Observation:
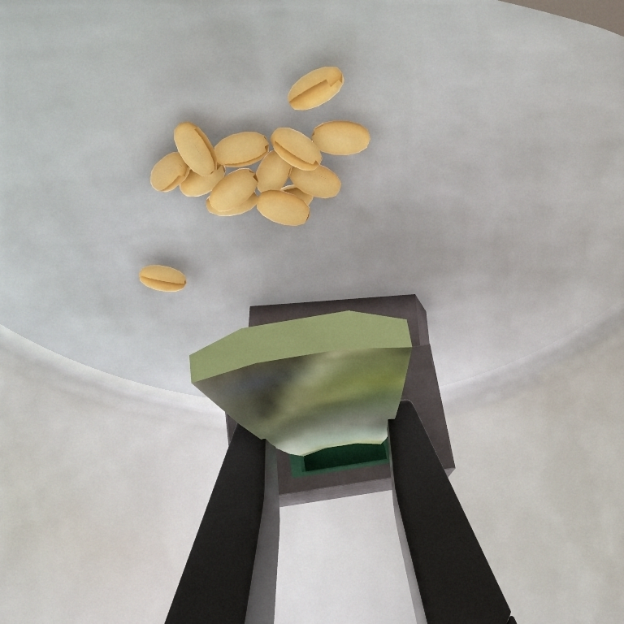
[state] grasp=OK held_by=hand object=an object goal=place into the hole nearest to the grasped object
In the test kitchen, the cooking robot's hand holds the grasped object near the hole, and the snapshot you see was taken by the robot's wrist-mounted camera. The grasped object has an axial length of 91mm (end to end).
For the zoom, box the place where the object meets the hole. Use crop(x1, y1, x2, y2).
crop(270, 310, 430, 470)
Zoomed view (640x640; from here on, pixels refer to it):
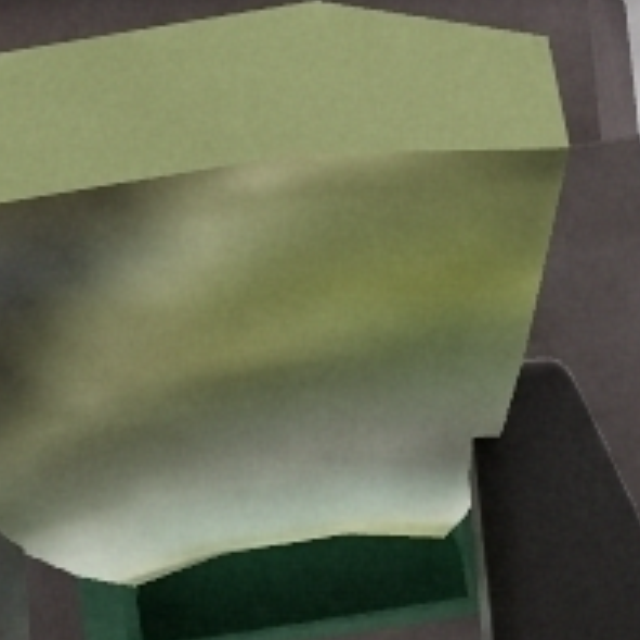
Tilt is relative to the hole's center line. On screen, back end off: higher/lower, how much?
Lower, 2°
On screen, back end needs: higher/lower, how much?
Higher, 2°
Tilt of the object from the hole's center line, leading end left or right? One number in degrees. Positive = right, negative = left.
0
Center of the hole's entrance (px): (290, 550)
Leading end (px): (282, 517)
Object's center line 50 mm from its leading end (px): (221, 361)
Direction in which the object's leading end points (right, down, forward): [0.08, 0.29, 0.95]
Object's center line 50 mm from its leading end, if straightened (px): (220, 316)
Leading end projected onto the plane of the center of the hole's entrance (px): (292, 549)
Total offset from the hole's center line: 0.1 mm
